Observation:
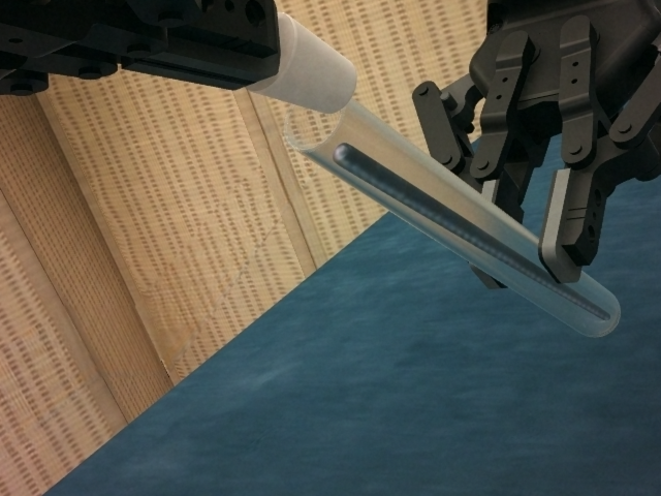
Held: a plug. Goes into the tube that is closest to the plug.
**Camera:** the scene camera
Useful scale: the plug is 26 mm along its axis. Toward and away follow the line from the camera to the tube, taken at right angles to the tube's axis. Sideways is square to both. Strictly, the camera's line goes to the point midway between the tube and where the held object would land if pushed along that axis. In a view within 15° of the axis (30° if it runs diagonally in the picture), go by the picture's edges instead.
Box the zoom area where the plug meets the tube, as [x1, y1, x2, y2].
[220, 0, 430, 210]
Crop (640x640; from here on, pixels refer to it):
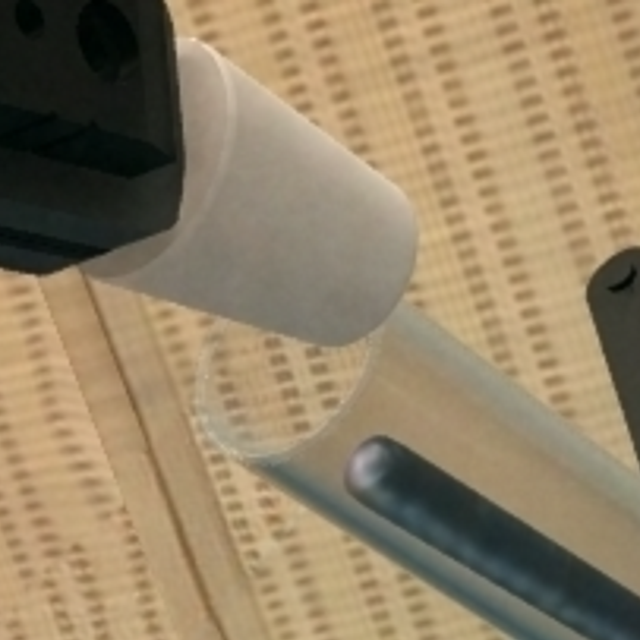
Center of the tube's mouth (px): [283, 354]
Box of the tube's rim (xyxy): [202, 261, 367, 449]
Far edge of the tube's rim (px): [228, 312]
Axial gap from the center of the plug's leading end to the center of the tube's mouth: 5.4 mm
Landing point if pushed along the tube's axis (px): [394, 294]
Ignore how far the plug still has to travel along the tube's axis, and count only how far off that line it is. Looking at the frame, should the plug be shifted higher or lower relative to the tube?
Lower
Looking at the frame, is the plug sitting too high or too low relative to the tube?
Too high
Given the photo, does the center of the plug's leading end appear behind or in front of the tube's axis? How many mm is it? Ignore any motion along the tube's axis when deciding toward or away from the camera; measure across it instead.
In front, 7.0 mm
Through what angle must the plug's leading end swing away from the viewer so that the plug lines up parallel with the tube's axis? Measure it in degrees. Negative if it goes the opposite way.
2
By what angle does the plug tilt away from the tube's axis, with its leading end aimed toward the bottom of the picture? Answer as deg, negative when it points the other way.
-8
